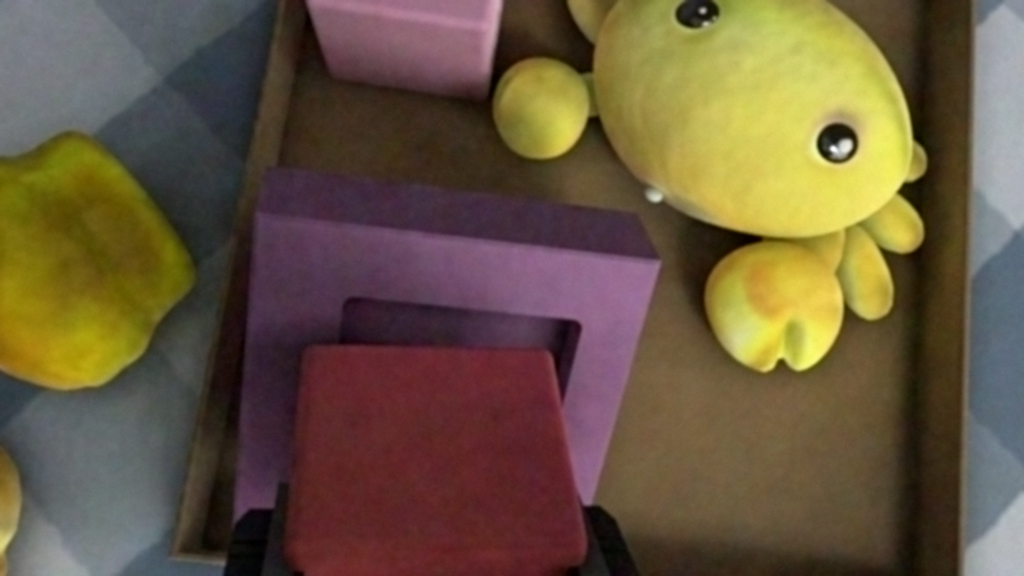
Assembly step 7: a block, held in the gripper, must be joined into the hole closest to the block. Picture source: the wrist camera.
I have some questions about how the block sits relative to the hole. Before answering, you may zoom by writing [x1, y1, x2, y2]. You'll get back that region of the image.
[240, 76, 740, 576]
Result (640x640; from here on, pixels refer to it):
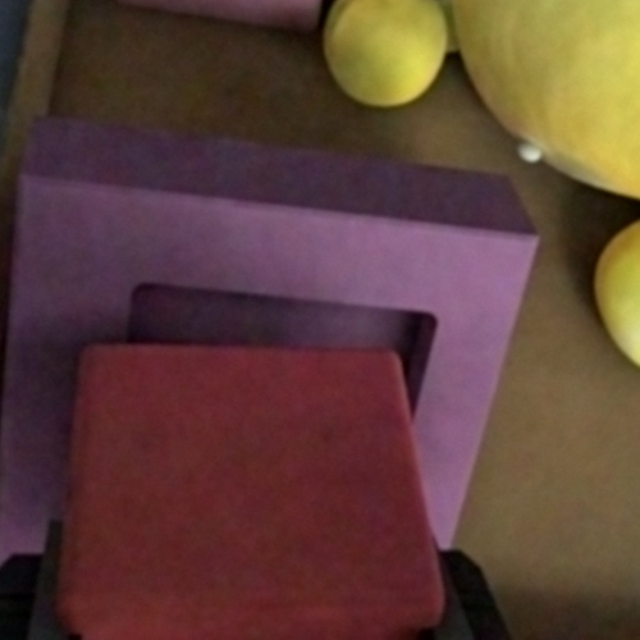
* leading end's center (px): (233, 453)
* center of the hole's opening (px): (265, 425)
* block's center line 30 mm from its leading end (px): (240, 598)
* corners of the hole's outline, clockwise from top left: (132, 280), (440, 313), (380, 550), (102, 530)
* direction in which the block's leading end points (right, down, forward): [-0.10, -0.61, 0.78]
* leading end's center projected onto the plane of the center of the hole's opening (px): (232, 432)
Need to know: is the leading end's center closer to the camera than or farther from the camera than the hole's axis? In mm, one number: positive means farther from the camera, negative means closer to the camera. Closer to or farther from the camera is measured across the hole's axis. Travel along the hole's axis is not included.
0.9
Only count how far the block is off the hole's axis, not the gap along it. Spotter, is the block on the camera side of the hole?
No
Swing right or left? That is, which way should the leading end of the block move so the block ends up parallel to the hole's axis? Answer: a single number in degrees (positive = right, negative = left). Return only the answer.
0
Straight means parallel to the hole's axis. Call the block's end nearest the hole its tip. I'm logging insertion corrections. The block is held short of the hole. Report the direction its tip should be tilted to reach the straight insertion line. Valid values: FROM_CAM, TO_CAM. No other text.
FROM_CAM
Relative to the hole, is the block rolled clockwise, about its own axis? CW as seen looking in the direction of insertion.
no
